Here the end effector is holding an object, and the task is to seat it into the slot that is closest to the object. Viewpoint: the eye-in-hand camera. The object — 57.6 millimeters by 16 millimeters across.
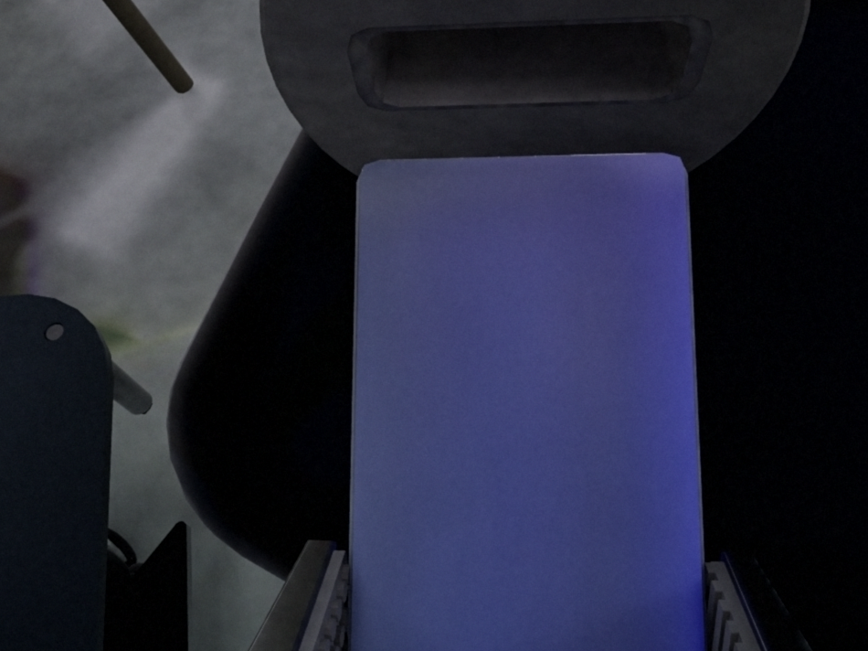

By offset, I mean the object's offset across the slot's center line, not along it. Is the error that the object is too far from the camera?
Yes
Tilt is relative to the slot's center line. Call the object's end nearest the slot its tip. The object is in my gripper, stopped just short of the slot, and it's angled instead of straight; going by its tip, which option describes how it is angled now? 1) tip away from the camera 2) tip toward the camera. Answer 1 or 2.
2
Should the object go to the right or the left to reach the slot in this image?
The right
